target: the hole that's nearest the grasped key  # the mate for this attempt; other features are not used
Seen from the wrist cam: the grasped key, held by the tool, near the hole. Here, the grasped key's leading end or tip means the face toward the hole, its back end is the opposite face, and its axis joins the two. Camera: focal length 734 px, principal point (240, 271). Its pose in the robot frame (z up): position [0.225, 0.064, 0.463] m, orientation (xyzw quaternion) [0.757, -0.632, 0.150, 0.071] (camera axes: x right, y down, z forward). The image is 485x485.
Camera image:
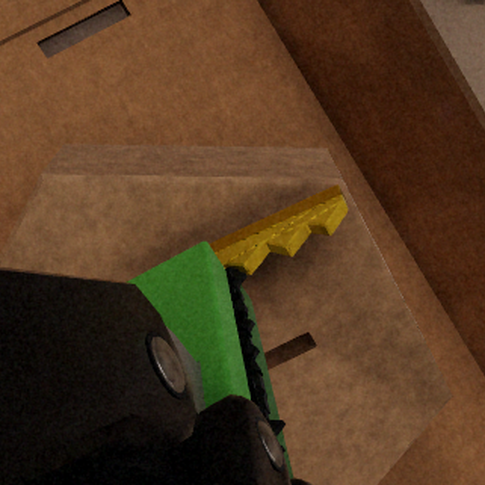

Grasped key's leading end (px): (203, 254)
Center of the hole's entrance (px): (193, 396)
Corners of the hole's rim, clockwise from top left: (75, 443), (308, 331), (317, 346), (86, 456)
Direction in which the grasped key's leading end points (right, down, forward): [-0.02, -0.57, 0.82]
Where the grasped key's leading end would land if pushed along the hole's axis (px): (204, 243)
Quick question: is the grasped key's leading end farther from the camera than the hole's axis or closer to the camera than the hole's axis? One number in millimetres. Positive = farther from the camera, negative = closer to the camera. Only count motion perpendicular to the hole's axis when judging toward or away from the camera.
-31.2
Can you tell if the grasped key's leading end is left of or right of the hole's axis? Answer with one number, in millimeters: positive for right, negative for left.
0.2
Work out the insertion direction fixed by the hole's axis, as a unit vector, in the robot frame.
[0.53, -0.17, -0.83]
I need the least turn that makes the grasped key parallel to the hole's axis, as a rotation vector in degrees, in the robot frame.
[-2, 9, -3]
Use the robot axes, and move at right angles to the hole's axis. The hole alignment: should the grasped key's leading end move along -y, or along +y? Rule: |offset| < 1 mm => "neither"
-y
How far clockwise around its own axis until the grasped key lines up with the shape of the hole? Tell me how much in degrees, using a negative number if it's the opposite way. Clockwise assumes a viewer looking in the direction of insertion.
-1
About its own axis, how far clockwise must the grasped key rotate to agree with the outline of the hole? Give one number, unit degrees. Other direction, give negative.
-1
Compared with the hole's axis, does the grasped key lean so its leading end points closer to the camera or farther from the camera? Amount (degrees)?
10° closer
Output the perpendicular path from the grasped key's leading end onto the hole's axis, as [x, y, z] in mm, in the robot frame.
[-26.3, -6.7, -15.4]
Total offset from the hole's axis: 31.2 mm
